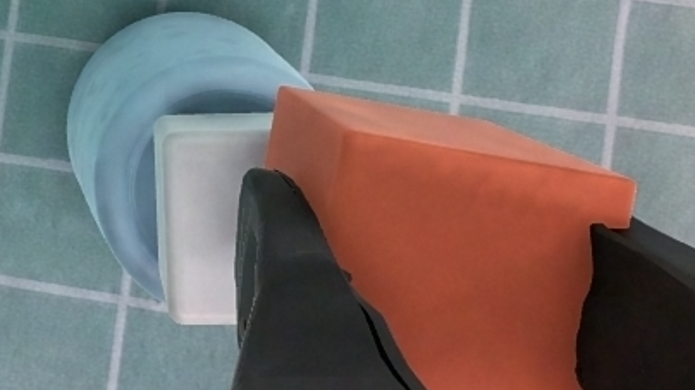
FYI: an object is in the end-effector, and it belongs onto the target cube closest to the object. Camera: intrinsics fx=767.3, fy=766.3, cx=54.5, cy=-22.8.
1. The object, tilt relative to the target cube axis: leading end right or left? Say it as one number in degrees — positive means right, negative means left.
-1

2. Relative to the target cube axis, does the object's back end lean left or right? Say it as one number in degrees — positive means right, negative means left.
1

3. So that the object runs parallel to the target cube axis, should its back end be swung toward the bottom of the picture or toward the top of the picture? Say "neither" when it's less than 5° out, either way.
neither

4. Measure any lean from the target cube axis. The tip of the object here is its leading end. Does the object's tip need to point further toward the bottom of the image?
Yes

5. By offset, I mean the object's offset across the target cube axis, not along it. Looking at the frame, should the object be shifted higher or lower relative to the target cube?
Lower

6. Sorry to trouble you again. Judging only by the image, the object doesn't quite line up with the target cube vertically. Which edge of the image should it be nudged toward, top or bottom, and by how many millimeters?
Bottom, 6.3 mm

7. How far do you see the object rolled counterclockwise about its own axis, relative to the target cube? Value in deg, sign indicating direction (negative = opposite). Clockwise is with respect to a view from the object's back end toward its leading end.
-12

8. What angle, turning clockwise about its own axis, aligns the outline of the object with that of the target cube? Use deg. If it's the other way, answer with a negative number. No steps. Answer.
-12
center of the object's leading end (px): (363, 205)
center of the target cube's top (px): (261, 230)
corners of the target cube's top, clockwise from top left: (165, 136), (351, 132), (360, 325), (172, 327)
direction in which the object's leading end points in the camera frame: [0.05, -0.02, 1.00]
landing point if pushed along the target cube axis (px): (350, 195)
